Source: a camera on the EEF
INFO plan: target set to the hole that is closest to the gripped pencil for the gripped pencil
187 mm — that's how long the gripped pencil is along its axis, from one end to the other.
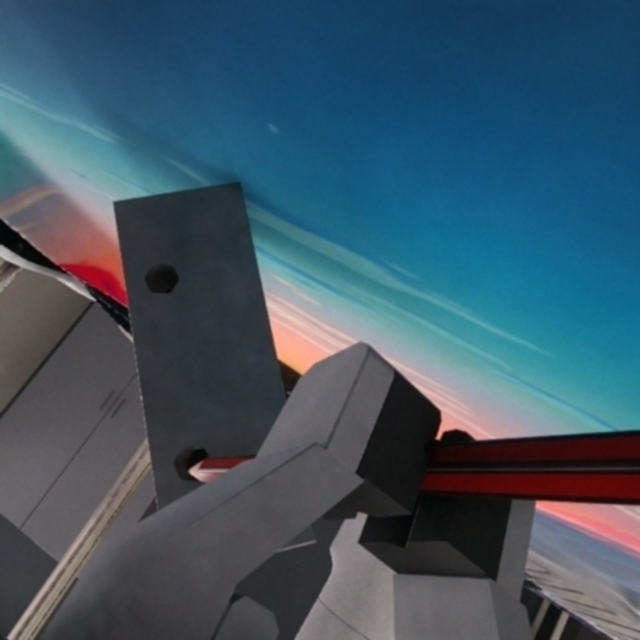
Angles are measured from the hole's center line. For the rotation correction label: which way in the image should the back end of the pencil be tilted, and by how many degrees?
Left, 26°
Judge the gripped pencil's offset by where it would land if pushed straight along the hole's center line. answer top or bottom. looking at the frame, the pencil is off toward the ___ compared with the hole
bottom
